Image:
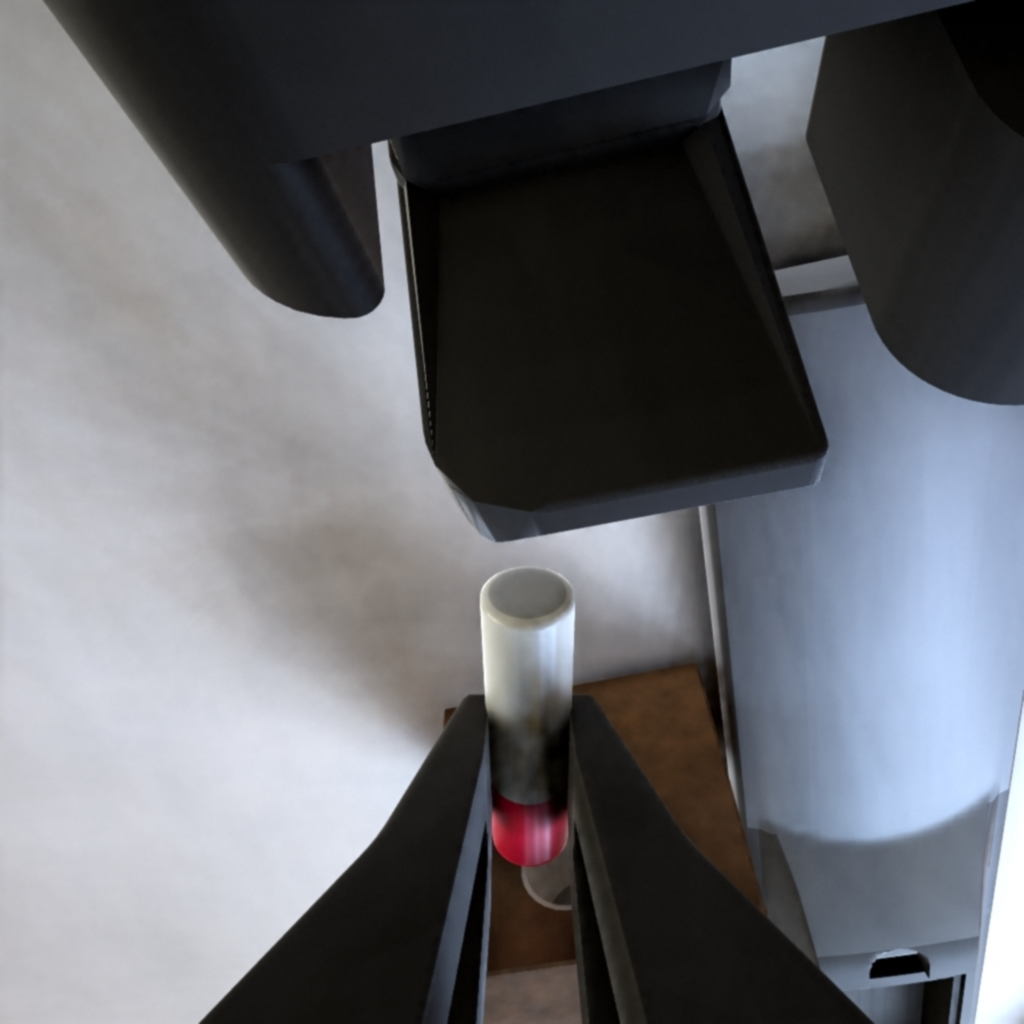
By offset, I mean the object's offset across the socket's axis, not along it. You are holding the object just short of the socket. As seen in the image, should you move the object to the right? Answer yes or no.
Yes
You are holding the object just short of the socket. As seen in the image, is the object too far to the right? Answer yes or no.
No
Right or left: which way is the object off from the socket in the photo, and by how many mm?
Left, 4.1 mm
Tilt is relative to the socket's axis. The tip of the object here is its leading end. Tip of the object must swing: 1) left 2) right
2
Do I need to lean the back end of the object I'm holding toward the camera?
No.
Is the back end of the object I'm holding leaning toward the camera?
Yes.
